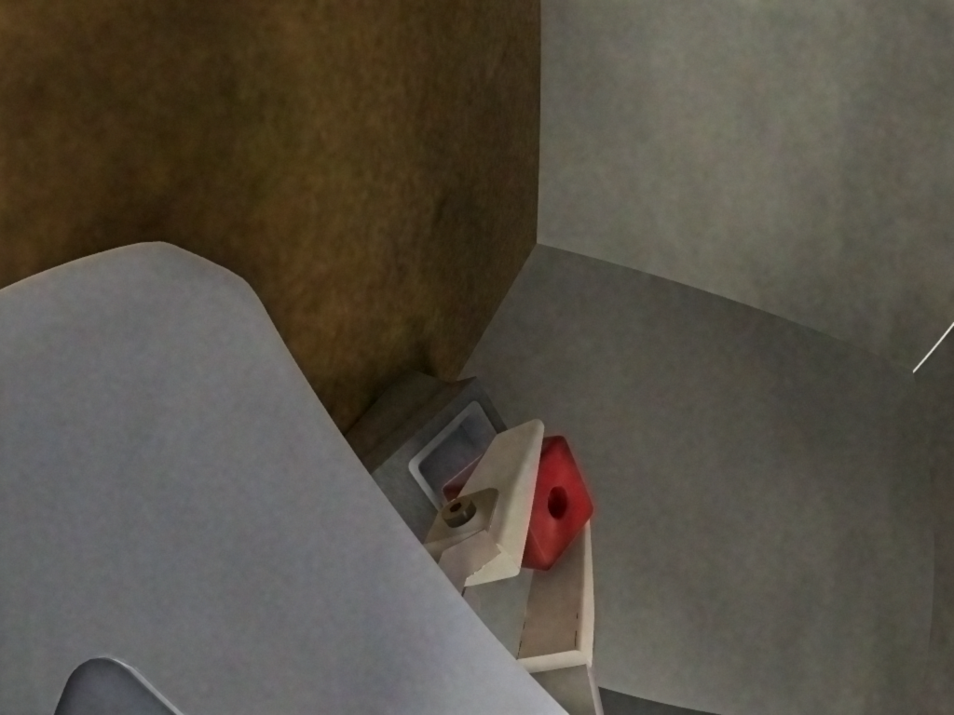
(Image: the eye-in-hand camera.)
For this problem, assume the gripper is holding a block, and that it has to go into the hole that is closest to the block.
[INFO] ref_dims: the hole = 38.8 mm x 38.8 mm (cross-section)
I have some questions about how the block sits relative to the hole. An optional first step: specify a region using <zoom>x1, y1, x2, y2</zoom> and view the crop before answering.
<zoom>280, 340, 610, 670</zoom>
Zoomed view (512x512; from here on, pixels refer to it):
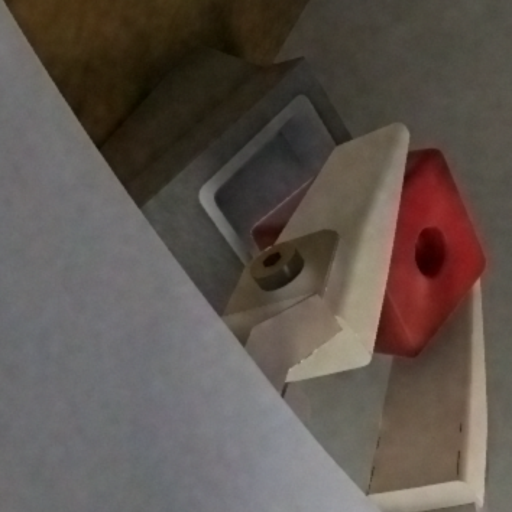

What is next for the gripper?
Turn the block 8° counterclockwise, as seen from its rear end. Move the block 10.9 mm up in the image and 2.8 mm farther from the camera. Then guide it straight in.

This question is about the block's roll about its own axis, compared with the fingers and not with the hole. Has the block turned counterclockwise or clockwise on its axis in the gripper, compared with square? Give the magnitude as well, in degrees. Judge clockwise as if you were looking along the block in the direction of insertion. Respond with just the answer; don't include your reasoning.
8° clockwise

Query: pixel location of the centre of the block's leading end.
[320, 249]

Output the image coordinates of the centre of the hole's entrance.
[296, 206]

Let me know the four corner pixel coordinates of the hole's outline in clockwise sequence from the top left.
[210, 196], [302, 106], [368, 214], [291, 309]

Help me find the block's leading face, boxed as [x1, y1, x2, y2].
[244, 156, 384, 344]

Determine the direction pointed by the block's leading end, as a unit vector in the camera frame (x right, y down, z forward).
[-0.67, 0.21, 0.71]

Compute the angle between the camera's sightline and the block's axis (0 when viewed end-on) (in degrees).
43

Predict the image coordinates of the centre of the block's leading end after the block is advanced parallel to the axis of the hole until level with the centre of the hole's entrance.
[288, 247]

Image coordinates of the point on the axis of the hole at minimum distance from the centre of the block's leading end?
[329, 206]
